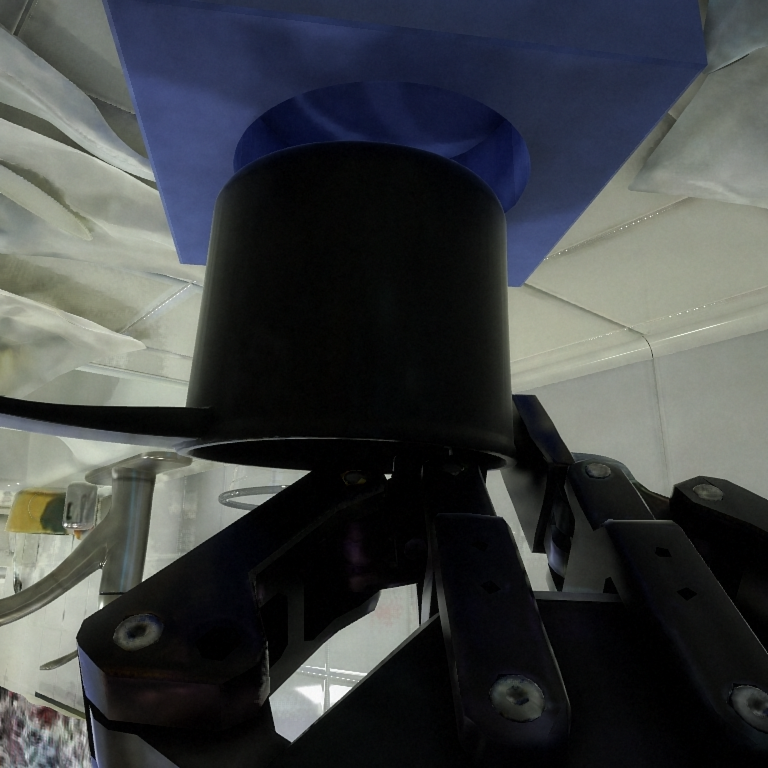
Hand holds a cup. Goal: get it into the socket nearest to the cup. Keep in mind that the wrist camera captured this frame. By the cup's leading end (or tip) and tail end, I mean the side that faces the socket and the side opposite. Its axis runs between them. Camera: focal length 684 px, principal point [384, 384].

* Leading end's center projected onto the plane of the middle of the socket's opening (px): [361, 180]
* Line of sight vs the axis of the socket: 58°
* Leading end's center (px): [360, 212]
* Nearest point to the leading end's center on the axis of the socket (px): [382, 214]
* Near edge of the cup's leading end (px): [358, 133]
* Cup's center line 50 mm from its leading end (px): [354, 409]
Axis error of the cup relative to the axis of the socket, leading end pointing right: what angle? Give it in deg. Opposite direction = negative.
1
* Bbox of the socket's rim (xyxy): [233, 80, 530, 249]
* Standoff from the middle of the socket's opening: 9 mm
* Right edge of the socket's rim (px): [527, 185]
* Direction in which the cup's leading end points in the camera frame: [0.02, -0.98, 0.22]
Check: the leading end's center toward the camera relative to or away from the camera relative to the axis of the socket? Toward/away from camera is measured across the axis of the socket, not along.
Toward
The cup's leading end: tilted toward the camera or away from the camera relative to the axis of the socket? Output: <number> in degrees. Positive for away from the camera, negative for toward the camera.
-3
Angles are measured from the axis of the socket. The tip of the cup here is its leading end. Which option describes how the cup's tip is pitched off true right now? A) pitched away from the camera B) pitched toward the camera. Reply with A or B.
B
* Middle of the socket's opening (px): [382, 183]
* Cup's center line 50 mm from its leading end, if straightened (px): [357, 407]
